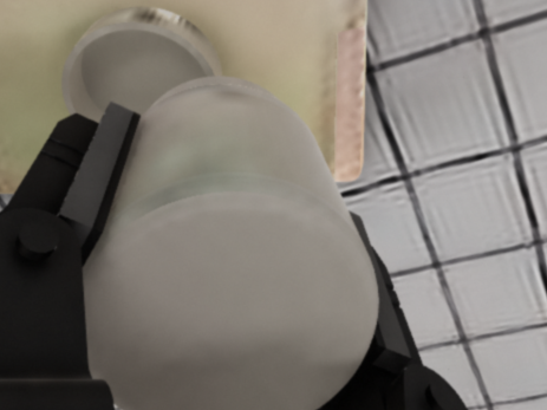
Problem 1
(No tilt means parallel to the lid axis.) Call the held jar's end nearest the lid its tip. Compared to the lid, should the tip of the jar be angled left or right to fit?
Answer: Right.
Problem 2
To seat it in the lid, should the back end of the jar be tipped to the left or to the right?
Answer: left
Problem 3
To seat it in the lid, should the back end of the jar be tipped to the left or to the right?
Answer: left
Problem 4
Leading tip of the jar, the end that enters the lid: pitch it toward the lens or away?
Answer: Toward the lens
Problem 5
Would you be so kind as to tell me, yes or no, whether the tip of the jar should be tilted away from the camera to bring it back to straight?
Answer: No
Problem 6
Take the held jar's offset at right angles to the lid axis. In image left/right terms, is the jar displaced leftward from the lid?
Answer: No
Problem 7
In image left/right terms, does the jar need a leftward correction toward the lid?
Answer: Yes
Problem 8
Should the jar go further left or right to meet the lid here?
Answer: left
